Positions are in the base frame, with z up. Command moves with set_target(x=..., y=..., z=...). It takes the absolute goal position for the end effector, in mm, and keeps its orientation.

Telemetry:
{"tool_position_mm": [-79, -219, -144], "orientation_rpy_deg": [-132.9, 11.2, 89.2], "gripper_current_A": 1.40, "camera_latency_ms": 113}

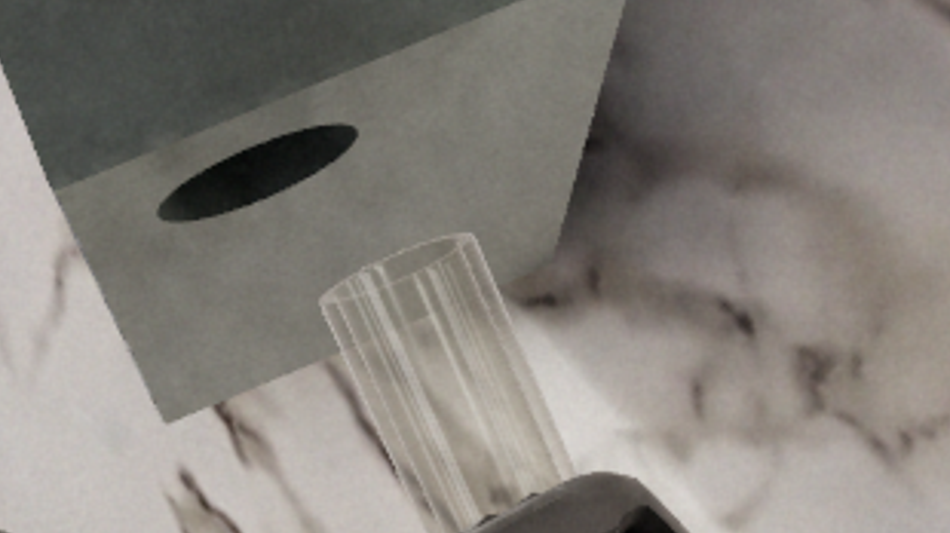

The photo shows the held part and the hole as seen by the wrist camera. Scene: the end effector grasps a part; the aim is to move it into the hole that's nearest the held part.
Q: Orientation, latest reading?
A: [-132.9, 11.2, 89.2]

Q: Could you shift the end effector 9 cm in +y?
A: set_target(x=-79, y=-129, z=-144)
